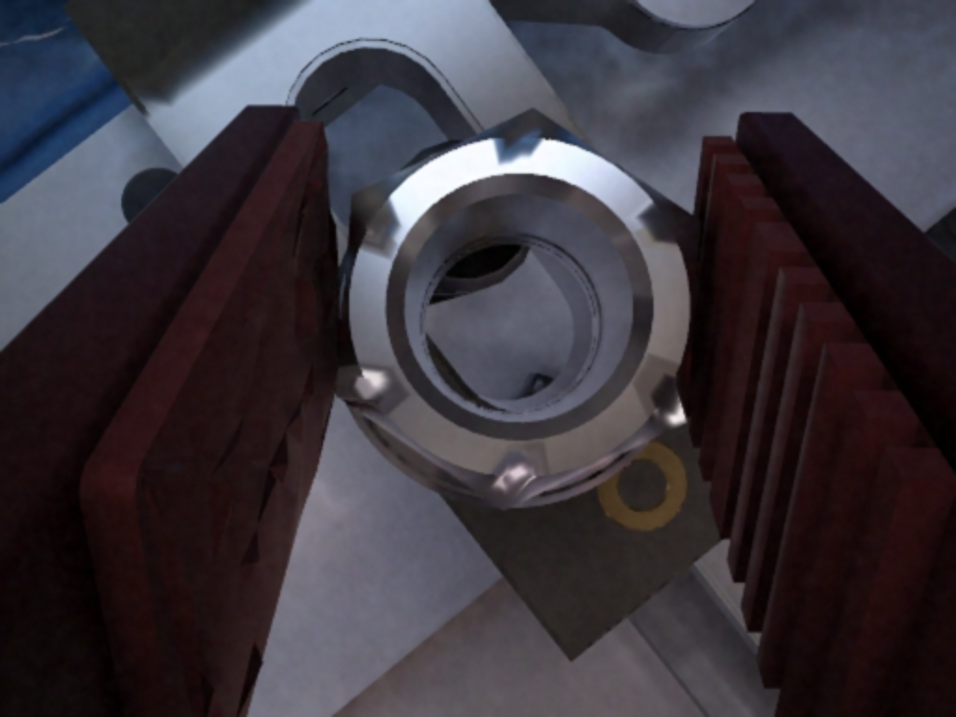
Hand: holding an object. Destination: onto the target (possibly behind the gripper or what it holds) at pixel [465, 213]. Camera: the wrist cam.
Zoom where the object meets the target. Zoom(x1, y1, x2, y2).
zoom(340, 40, 880, 580)
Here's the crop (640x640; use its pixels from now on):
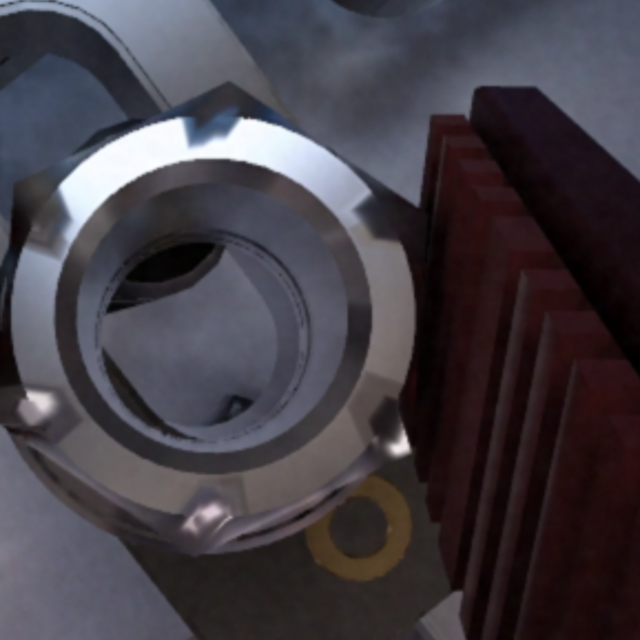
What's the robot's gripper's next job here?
Swing the object's tail end 7 deg right and 3 deg down in the image, pivoting on its lower end. Shift the object 0.35 cm left and 1.09 cm up in the image. Then push it straight on.
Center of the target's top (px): (149, 205)
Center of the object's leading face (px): (200, 341)
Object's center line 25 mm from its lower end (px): (213, 315)
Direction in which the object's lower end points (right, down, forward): [0.00, 0.03, 1.00]
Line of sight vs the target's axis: 9 deg
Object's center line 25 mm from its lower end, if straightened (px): (264, 343)
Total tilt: 7 deg
